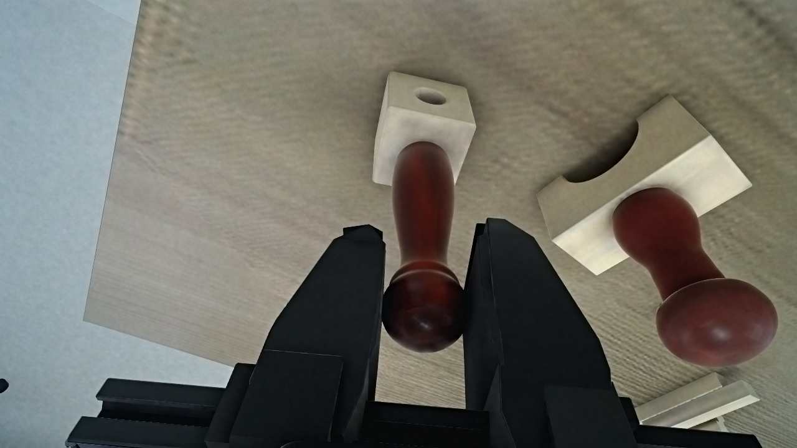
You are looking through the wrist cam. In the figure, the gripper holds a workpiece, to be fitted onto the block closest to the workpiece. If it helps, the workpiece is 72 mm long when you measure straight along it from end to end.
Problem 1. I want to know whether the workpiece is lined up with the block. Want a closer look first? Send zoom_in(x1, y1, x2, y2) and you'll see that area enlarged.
zoom_in(250, 50, 560, 360)
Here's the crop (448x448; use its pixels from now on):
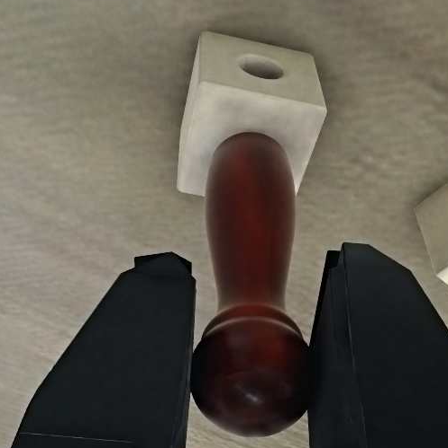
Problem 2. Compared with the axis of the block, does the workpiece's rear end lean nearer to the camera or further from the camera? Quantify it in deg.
4.3° nearer
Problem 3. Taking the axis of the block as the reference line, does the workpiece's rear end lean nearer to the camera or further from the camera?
Nearer
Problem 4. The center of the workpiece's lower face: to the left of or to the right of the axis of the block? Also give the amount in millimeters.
0.3 mm right
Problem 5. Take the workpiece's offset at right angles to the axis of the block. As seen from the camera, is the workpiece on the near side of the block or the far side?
far
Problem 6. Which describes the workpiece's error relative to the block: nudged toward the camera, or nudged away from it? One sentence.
It's nudged away from the camera.
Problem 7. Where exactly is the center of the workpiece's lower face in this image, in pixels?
(249, 166)
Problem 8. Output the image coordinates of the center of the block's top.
(248, 154)
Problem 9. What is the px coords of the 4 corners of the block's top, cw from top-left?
(199, 83), (329, 110), (290, 215), (175, 193)
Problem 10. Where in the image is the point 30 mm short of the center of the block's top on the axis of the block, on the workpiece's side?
(249, 238)
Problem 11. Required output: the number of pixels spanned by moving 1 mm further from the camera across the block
3.8
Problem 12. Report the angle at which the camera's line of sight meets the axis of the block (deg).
32.1
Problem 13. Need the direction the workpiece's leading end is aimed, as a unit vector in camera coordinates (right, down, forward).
[0.04, -0.60, 0.80]
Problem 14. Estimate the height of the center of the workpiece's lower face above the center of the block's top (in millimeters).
1.7
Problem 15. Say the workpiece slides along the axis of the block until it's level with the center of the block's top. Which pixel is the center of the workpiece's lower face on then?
(249, 162)
